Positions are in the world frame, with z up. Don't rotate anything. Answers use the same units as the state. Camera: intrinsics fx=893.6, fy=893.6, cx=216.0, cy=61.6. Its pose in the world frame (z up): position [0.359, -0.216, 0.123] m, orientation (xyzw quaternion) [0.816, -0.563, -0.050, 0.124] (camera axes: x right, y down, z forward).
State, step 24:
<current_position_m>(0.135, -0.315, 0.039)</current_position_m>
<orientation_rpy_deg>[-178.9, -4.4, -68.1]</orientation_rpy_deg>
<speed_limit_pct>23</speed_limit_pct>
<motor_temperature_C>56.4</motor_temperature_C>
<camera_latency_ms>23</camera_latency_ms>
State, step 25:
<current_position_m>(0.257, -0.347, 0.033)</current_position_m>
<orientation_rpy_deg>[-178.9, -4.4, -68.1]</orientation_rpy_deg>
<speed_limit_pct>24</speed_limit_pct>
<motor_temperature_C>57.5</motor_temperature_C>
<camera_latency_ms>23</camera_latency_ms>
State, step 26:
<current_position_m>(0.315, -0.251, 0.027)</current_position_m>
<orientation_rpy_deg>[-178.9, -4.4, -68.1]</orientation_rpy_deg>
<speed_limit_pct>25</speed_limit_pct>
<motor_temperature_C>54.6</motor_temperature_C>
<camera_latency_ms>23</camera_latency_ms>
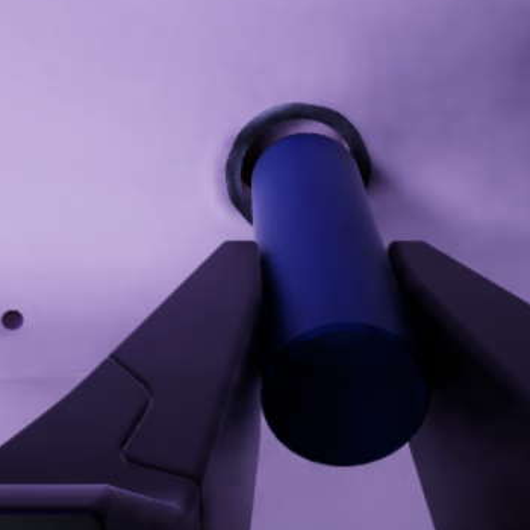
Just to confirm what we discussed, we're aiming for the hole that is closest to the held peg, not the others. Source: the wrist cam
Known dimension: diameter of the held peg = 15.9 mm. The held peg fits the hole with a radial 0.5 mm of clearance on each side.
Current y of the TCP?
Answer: -0.251 m
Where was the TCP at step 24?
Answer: (0.135, -0.315, 0.039)
